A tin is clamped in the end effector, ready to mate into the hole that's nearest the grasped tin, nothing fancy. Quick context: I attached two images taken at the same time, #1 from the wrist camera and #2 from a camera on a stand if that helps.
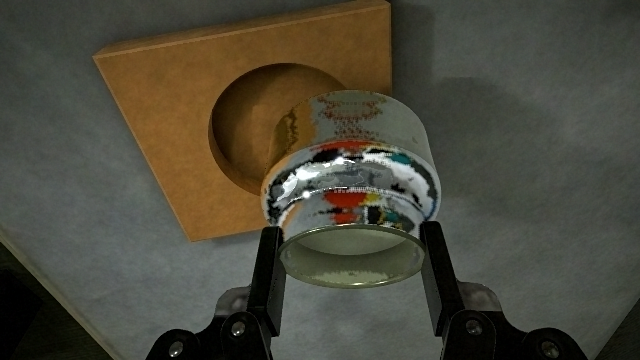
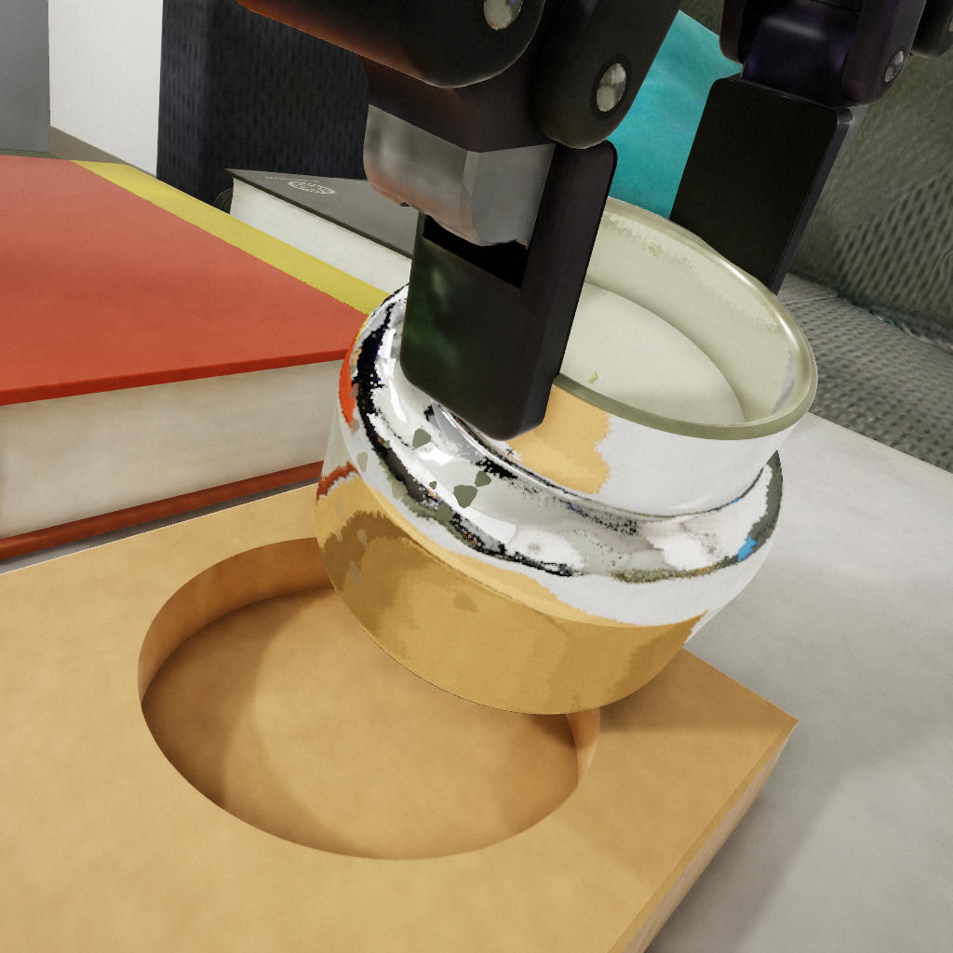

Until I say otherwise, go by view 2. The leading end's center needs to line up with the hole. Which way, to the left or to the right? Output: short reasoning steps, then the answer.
Leading end at [504, 543], hole at [381, 660]
Gap along the axis ≈ 16.8 mm
Pushed straight in, it lands at [486, 608]
Its miss has a component of 89.3 px to the right
Scale that way ≈ 5.0 px/mm
Offset = 89.3 / 5.0 = 17.9 mm
Answer: Left
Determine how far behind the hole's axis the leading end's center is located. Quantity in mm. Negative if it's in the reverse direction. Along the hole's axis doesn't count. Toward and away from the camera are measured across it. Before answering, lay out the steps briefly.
View 2: leading end at [504, 543], hole at [381, 660]
View 1: leading end at [347, 147], hole at [287, 140]
Let g be the gap along the axis, d the offset away from view 2's camera, and s the offset to the right in view 2
s ≈ 17.9 mm
In view 2 it looks 27.4 mm out along the axis: 0.77 g + 0.64 d - 0.05 s = 27.4
In view 1 it looks 6.3 mm out along the axis: 0.49 g - 0.57 d + 0.66 s = 6.3
Solving: g = 16.7 mm, d = 24.1 mm
Answer: 24.1
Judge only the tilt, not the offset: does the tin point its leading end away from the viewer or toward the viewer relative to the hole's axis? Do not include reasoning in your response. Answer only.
Away
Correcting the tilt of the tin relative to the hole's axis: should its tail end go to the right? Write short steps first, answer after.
Leading end at [504, 543]
50 mm back along its center line: [603, 355]
If it were straight, that would be at [569, 307]
The difference has a component of 38.2 px to the right
At about 5.9 px/mm, that's 38.2 / 5.9 = 6.5 mm
Its tail end leans asin(6.5 / 50) = 7° that way, so its leading end points to the left
Answer: No
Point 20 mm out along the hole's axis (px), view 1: [289, 159]
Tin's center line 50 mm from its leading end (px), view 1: [350, 235]
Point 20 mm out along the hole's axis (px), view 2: [399, 572]
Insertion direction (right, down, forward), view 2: [-0.21, 0.87, 0.44]
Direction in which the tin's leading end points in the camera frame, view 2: [-0.30, 0.66, 0.69]
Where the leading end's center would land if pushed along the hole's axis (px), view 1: [341, 132]
